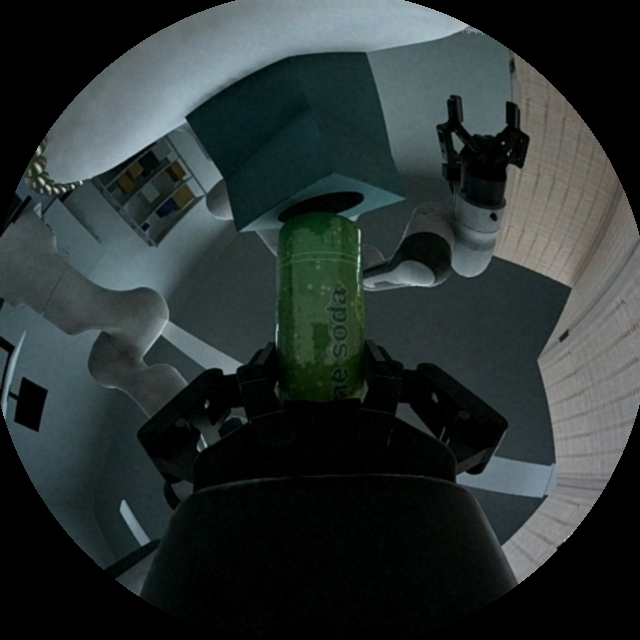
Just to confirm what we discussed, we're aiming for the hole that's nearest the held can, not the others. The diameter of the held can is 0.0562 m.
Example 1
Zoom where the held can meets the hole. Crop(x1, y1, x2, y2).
crop(100, 70, 460, 430)
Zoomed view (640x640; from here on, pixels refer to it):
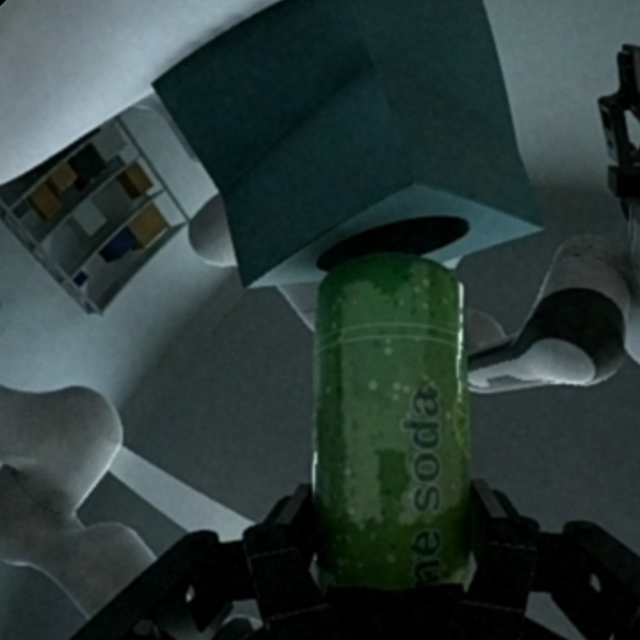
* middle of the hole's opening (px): [393, 246]
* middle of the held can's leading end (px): [389, 281]
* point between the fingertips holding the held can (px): [392, 506]
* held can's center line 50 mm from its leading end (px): [391, 407]
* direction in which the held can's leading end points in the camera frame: [-0.01, -1.00, 0.05]
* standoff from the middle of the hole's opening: 12 mm
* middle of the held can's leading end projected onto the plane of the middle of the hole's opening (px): [381, 252]

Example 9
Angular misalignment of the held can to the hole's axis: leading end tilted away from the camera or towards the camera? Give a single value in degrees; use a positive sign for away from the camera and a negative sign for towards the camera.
17

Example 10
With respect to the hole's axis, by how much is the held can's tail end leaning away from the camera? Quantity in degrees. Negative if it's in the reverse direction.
-17

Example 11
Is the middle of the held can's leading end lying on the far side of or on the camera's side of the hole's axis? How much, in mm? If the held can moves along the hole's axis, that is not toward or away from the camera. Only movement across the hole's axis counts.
Hard to tell from this view: somewhere between 1 mm to the camera's side and 11 mm to the far side. I'd look again from closer, or from another side.

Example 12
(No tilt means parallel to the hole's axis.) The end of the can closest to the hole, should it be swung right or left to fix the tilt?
It should be swung left.

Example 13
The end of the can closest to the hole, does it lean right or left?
It leans right.
